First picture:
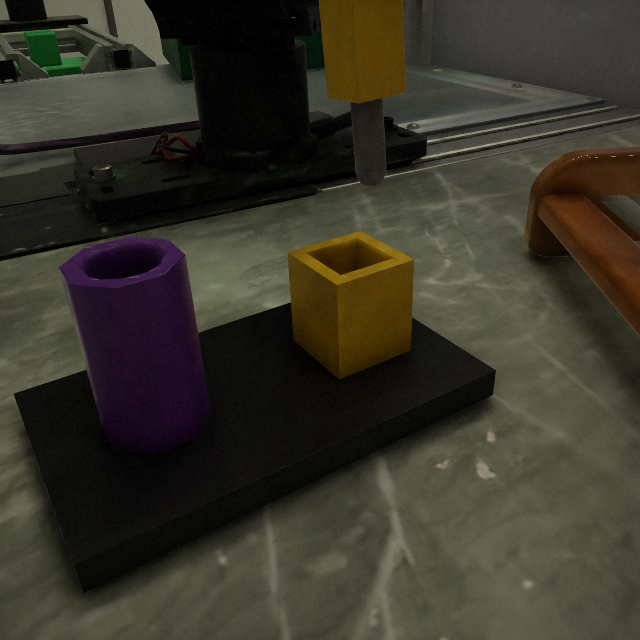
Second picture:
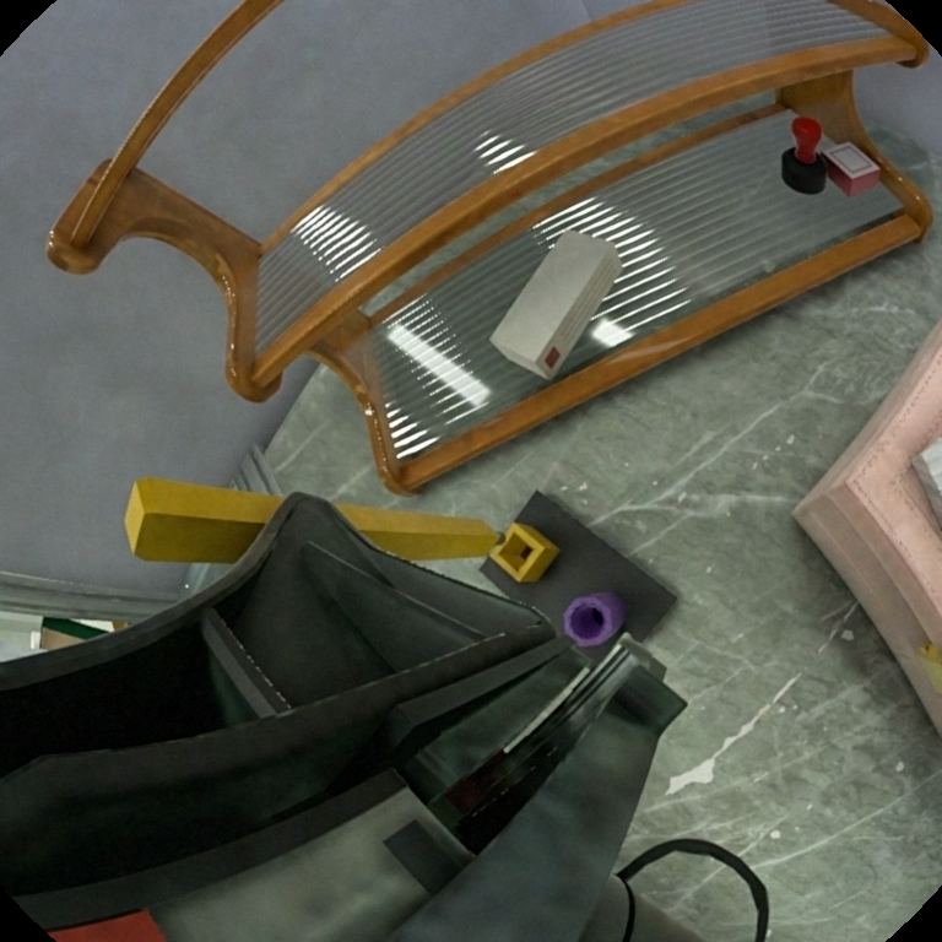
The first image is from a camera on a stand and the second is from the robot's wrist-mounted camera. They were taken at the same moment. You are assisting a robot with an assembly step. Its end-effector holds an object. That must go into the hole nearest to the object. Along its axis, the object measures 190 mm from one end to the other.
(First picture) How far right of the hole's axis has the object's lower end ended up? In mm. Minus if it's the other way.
6.2

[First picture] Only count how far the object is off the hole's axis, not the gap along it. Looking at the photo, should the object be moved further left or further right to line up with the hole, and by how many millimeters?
Further left, 6.2 mm

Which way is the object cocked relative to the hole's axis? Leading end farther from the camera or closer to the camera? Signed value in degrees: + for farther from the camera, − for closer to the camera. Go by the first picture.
-0.9

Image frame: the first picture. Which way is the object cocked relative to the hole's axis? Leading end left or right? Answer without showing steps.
right

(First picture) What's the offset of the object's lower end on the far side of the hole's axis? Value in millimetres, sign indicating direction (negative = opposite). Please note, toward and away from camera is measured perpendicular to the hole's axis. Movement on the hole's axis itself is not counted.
-2.4

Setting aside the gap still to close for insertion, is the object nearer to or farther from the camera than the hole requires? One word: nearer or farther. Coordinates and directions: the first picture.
nearer
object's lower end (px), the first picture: (371, 183)
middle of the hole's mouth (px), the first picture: (349, 255)
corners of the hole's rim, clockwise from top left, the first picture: (308, 253), (356, 238), (391, 257), (341, 273)
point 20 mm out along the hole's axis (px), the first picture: (348, 186)
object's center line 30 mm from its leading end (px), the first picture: (363, 60)
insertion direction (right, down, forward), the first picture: [0.04, 0.86, 0.50]
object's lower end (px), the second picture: (501, 538)
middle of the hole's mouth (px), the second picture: (516, 551)
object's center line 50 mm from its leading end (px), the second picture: (455, 537)
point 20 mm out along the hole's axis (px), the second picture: (502, 550)
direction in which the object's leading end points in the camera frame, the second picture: [0.49, 0.14, 0.86]
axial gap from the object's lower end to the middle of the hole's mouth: 21.7 mm
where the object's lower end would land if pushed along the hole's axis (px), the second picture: (517, 540)
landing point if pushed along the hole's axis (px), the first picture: (371, 258)
